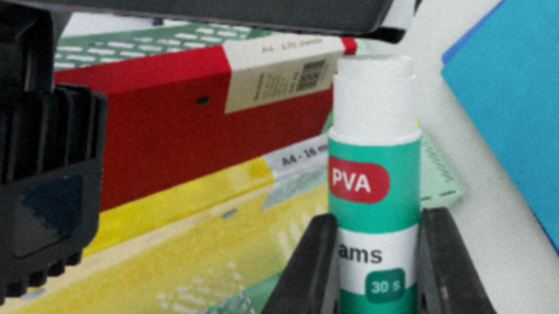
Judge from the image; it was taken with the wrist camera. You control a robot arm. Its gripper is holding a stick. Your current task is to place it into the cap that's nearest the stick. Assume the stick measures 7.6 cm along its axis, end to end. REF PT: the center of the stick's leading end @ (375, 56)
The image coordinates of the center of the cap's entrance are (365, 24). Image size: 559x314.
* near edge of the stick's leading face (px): (375, 59)
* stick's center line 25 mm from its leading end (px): (374, 176)
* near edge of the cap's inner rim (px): (364, 23)
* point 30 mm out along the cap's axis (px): (348, 164)
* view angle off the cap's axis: 89.0°
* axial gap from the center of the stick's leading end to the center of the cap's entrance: 6.5 mm
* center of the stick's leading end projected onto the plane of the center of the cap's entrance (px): (378, 25)

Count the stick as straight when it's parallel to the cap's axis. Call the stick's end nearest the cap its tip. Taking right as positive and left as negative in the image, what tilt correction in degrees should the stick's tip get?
6.5°

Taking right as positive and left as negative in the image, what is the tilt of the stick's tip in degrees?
-6.5°

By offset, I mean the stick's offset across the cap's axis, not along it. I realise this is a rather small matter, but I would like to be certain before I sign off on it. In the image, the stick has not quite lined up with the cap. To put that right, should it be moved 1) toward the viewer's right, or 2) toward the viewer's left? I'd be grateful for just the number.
2

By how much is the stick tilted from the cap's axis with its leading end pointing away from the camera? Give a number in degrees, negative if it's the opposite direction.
-0.4
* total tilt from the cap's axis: 6.5°
